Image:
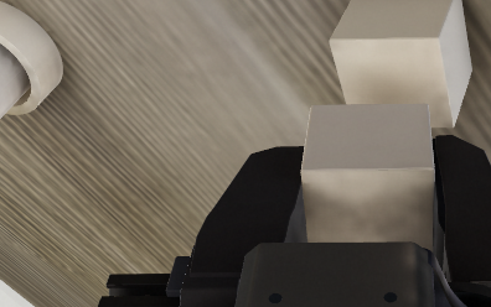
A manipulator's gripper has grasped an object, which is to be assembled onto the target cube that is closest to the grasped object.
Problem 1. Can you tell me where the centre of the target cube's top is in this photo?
[392, 86]
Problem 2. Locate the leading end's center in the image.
[371, 153]
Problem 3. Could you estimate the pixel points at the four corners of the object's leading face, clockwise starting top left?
[310, 103], [429, 102], [427, 198], [318, 200]
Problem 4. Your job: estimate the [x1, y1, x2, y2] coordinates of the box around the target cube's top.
[326, 38, 455, 130]
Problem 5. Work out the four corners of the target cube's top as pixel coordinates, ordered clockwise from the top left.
[326, 39], [439, 38], [455, 130], [351, 127]
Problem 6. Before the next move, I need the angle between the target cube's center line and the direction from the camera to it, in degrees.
41°
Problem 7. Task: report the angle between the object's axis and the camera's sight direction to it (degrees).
35°
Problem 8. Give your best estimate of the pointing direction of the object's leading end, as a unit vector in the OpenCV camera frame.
[-0.02, -0.56, 0.83]
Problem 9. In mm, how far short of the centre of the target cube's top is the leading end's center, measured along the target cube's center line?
20.9 mm
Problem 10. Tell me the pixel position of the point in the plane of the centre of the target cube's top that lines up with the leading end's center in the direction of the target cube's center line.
[392, 103]
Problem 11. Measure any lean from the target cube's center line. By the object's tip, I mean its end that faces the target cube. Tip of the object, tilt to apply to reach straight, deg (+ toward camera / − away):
13°
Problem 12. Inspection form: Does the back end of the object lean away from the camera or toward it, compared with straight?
The back end leans 13° toward the camera.
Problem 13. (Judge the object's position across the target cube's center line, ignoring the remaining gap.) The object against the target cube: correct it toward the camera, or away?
toward the camera
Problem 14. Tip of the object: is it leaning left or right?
Left.
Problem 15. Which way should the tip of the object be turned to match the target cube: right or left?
Right
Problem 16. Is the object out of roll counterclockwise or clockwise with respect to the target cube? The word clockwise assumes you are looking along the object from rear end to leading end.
Clockwise
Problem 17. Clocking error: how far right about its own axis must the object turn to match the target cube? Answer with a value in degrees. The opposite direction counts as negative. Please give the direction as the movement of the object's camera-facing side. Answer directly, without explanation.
-9
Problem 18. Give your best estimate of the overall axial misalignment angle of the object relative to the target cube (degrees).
18°
